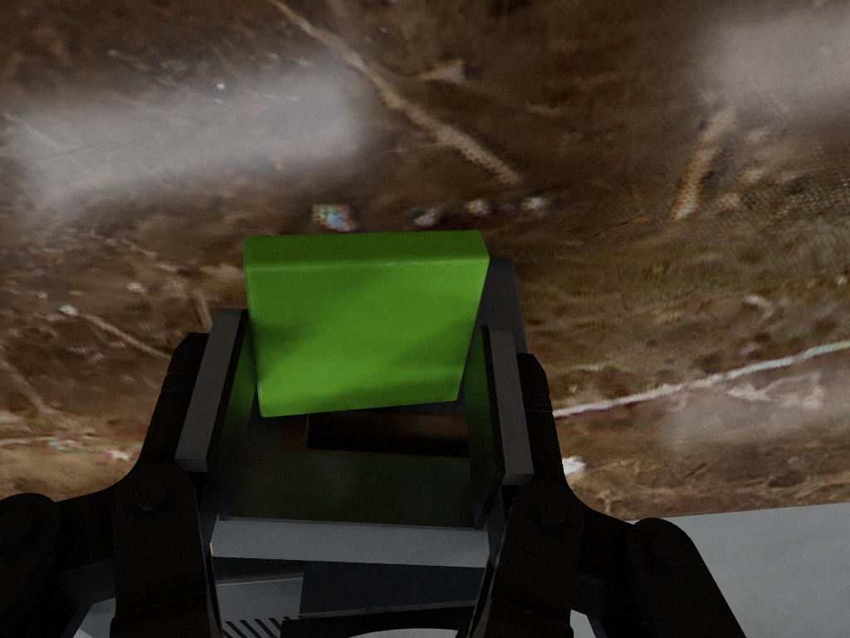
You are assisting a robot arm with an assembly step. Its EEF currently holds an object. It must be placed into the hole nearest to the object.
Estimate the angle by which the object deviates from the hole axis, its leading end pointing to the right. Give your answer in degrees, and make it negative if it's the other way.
0.4

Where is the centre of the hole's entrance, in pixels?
(406, 433)

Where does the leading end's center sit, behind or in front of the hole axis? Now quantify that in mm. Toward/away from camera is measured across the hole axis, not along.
Behind, 4.6 mm

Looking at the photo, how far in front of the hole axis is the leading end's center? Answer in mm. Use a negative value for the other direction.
-4.6

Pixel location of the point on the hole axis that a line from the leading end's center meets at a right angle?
(410, 416)

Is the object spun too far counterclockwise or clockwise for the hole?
Counterclockwise

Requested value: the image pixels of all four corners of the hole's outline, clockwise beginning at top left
(308, 408), (502, 420), (507, 460), (303, 448)

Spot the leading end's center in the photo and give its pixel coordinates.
(359, 394)

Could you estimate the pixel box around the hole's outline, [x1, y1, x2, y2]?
[303, 408, 507, 460]

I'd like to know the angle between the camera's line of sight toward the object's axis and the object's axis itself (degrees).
36.9°

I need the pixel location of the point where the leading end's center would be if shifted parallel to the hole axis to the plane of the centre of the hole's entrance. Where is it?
(358, 412)

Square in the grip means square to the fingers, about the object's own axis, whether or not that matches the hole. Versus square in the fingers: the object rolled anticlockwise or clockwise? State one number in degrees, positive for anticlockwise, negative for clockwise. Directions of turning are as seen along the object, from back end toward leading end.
10.0

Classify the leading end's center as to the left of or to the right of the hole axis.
Left

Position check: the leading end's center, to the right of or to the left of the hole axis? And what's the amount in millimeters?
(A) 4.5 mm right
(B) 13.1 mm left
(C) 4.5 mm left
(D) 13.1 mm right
B

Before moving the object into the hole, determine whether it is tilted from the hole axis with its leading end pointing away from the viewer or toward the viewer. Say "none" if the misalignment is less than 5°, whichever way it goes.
none

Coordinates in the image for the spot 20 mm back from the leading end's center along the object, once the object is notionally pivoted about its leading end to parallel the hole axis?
(364, 341)

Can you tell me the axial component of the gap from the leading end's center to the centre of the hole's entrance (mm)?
7.4 mm

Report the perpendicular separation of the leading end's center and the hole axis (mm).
13.9 mm
